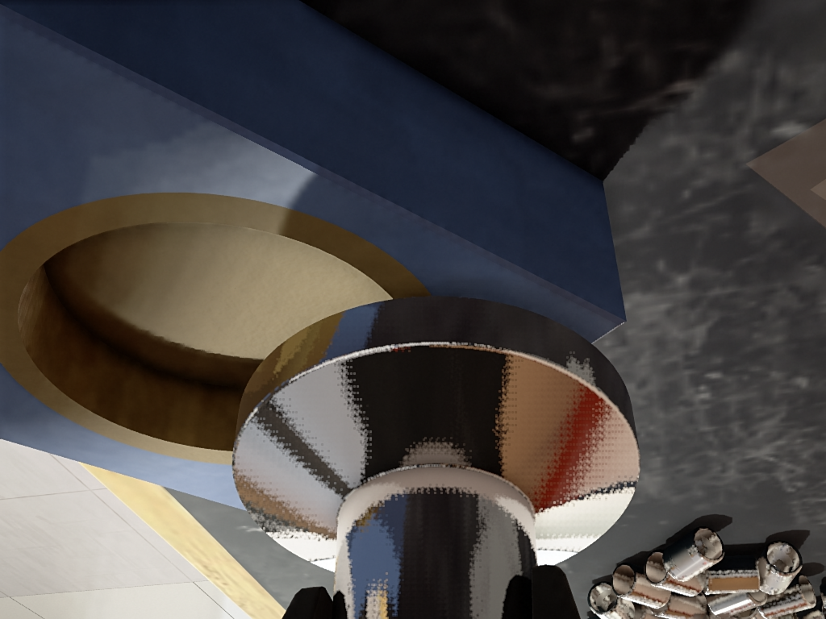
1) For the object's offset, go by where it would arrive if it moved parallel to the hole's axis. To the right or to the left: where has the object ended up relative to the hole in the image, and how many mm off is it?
To the right, 32.9 mm
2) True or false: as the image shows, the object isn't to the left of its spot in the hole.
True
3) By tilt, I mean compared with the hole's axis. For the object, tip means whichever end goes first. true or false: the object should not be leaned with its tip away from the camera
true
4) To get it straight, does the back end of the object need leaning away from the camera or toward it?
Away from the camera
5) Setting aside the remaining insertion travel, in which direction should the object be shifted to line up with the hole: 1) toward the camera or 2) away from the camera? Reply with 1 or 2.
2
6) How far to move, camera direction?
8.0 mm away from the camera.
